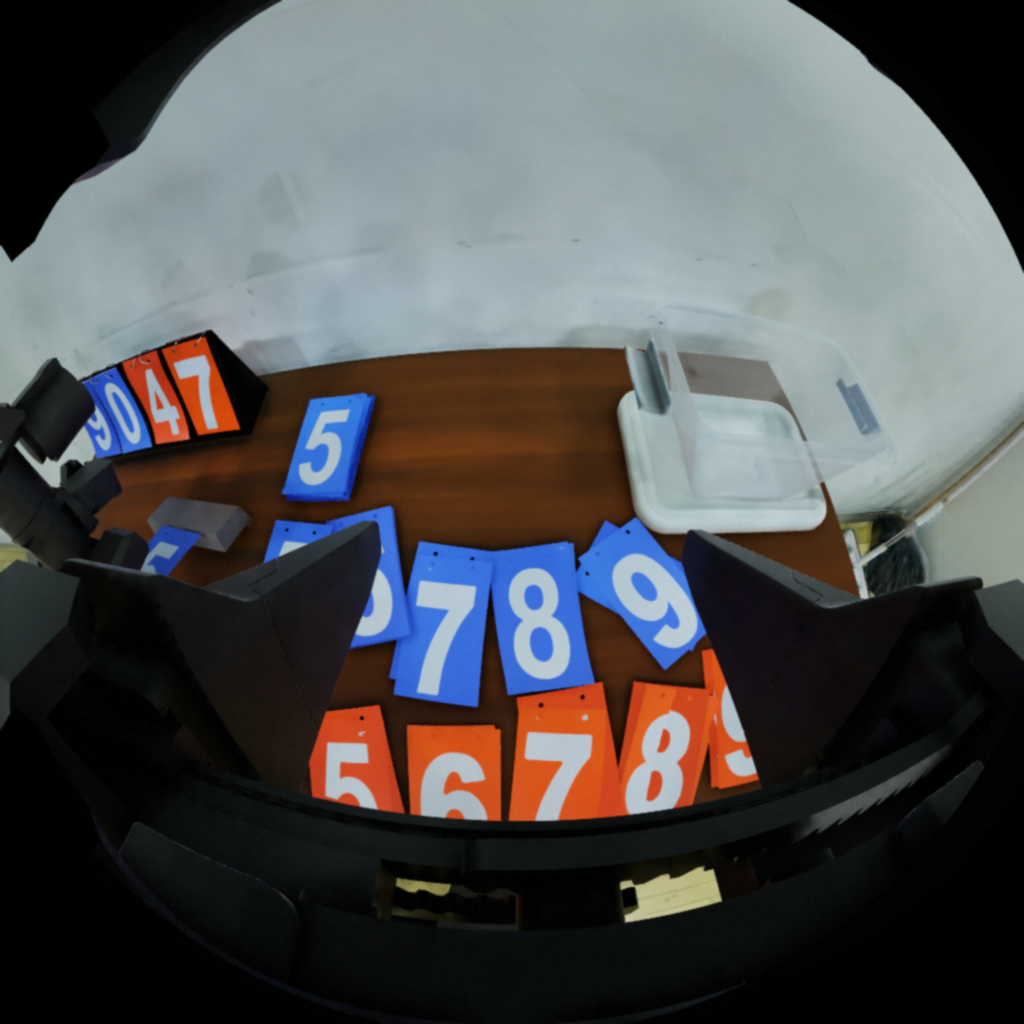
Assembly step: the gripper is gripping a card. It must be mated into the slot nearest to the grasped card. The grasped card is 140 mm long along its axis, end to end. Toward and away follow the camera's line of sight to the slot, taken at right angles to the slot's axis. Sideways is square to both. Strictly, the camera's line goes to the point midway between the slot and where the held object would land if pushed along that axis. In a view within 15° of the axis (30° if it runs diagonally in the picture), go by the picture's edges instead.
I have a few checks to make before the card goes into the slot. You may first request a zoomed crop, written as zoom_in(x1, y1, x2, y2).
zoom_in(140, 470, 240, 570)
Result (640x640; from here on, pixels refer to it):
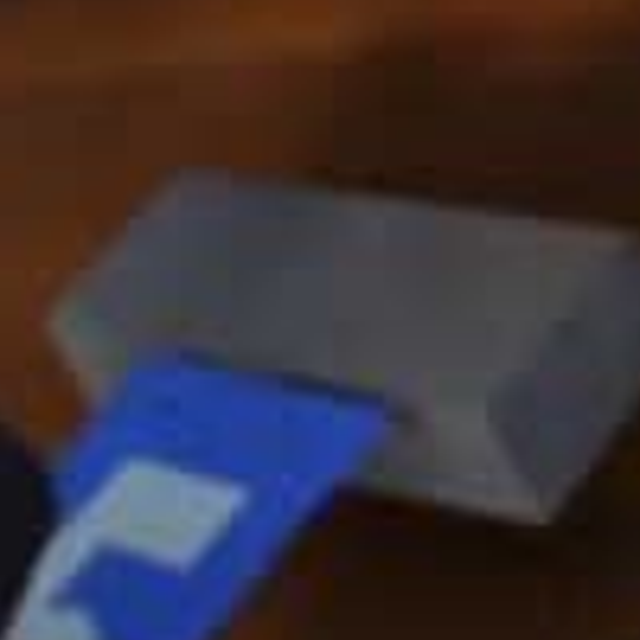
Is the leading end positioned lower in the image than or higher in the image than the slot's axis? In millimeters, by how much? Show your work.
Leading end at (264, 379), slot at (284, 394)
Gap along the axis ≈ 2.3 mm
Pushed straight in, it lands at (271, 370)
Its miss has a component of 25.6 px up in the image
Scale that way ≈ 5.36 px/mm
Offset = 25.6 / 5.36 = 4.8 mm
So: 4.8 mm higher
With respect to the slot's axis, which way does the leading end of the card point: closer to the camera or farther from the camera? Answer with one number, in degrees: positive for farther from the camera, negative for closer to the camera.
-1
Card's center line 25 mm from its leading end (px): (184, 474)
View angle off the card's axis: 66 degrees
